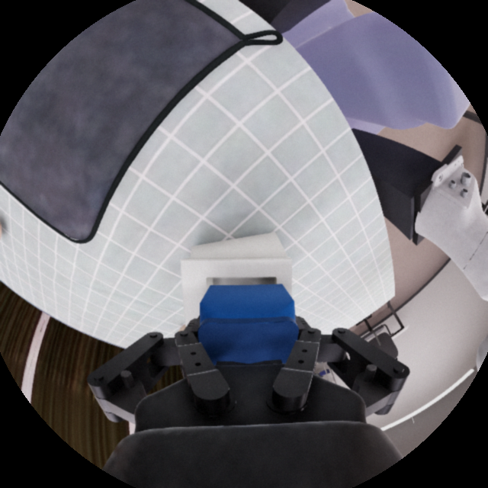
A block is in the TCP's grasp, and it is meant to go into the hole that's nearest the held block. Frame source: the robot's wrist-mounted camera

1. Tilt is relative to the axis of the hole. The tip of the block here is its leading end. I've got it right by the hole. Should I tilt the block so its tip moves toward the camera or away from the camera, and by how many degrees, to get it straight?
Tip away from the camera, 4°
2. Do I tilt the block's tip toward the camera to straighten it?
No.
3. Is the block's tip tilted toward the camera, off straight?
Yes.
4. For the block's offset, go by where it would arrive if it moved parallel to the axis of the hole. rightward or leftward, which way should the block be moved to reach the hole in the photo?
leftward
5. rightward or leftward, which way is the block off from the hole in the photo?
rightward
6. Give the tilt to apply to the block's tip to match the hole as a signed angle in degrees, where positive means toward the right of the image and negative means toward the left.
+6°
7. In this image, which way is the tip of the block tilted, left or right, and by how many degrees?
Left, 6 degrees
